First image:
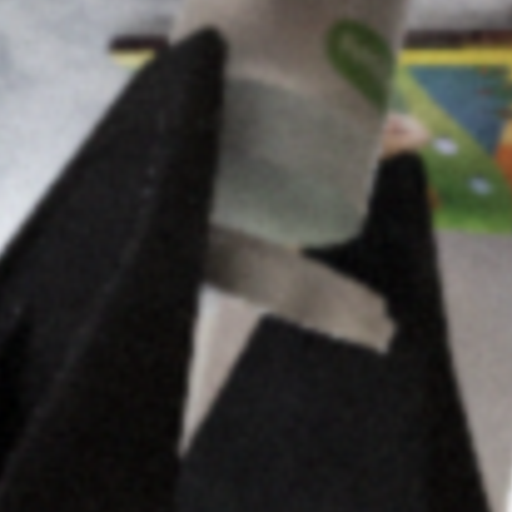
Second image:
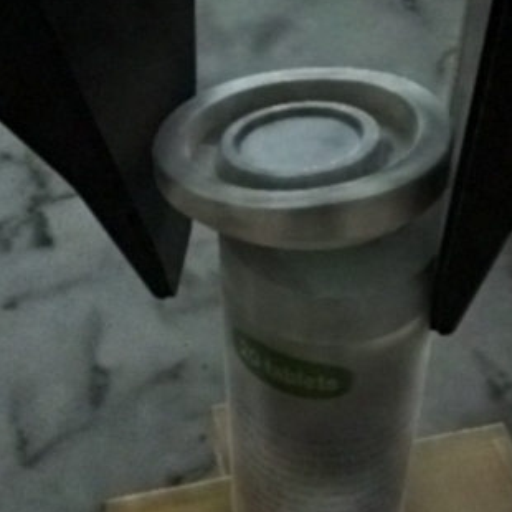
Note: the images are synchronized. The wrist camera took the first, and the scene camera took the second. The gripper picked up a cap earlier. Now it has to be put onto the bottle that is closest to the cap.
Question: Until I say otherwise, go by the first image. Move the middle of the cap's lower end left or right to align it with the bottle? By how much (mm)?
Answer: 3 mm left
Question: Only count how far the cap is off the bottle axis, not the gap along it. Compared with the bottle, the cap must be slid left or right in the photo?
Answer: Left
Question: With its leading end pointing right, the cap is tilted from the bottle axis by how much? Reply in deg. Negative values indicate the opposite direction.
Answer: 6
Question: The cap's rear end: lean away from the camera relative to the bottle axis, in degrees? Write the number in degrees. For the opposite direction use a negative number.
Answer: 11
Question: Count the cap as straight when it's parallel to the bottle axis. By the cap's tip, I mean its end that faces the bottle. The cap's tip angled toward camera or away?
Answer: toward
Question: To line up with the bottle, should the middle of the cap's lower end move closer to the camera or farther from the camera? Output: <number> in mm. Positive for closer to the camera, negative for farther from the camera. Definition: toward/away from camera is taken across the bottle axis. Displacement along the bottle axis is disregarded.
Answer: 2
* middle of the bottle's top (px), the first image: (245, 201)
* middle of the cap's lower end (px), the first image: (262, 252)
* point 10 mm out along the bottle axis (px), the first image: (224, 280)
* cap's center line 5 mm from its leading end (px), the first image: (247, 292)
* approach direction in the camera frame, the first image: [0.24, -0.84, 0.48]
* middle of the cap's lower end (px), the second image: (302, 179)
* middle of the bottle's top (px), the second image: (332, 207)
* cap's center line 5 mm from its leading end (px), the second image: (302, 142)
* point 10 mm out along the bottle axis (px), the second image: (335, 147)
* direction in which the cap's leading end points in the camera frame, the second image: [0.06, 0.80, 0.60]
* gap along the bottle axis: 5 mm
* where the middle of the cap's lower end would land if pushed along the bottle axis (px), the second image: (301, 208)
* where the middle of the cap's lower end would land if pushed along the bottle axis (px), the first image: (272, 213)
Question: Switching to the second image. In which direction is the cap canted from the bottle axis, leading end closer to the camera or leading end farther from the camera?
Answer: closer
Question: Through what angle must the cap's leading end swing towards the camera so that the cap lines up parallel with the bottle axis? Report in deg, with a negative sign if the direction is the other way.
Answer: -13
